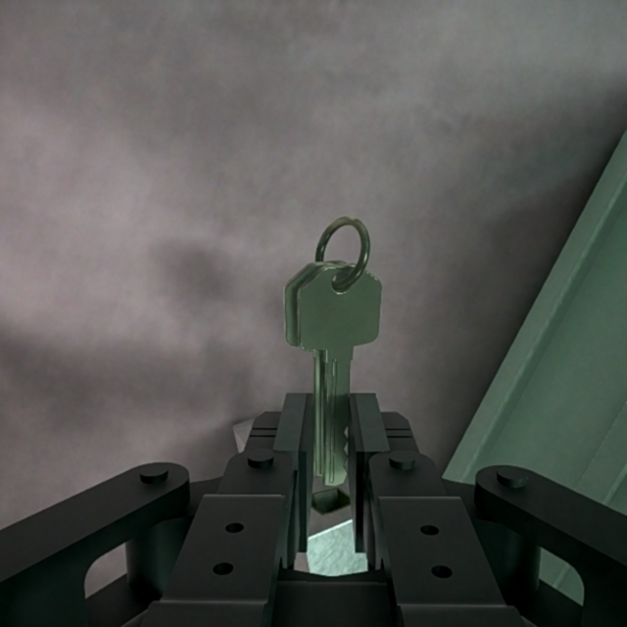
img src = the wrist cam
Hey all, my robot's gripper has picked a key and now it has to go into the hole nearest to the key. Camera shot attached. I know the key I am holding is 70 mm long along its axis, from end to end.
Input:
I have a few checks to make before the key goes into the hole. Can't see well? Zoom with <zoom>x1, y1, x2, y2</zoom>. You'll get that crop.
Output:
<zoom>230, 340, 420, 530</zoom>
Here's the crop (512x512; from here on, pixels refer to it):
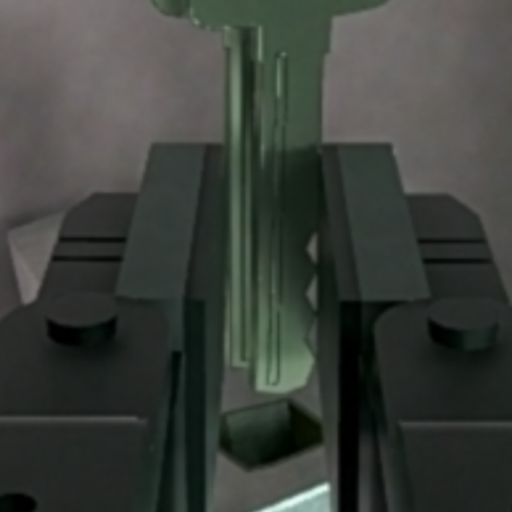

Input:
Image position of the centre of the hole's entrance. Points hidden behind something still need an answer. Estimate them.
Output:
(265, 432)

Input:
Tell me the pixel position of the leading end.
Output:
(266, 378)

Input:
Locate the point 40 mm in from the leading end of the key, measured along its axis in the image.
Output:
(271, 8)

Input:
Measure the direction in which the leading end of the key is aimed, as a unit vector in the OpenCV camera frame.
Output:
[0.00, 0.92, 0.38]

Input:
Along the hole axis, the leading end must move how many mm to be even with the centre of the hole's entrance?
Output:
8.2 mm

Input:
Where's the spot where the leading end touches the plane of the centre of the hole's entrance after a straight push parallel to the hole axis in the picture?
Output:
(277, 446)

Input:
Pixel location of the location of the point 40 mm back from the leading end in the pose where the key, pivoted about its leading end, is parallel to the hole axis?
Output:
(204, 10)

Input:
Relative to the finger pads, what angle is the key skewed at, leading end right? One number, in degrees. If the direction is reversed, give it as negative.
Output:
-0.7

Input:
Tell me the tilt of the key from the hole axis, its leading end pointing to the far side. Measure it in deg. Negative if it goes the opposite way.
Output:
+1.4

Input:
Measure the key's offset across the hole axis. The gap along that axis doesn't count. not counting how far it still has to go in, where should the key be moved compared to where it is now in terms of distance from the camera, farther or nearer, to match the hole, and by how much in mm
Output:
farther, 2.5 mm

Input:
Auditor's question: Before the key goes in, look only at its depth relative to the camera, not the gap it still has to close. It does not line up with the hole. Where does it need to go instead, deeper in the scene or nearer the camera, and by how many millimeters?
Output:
Deeper in the scene, 2.5 mm
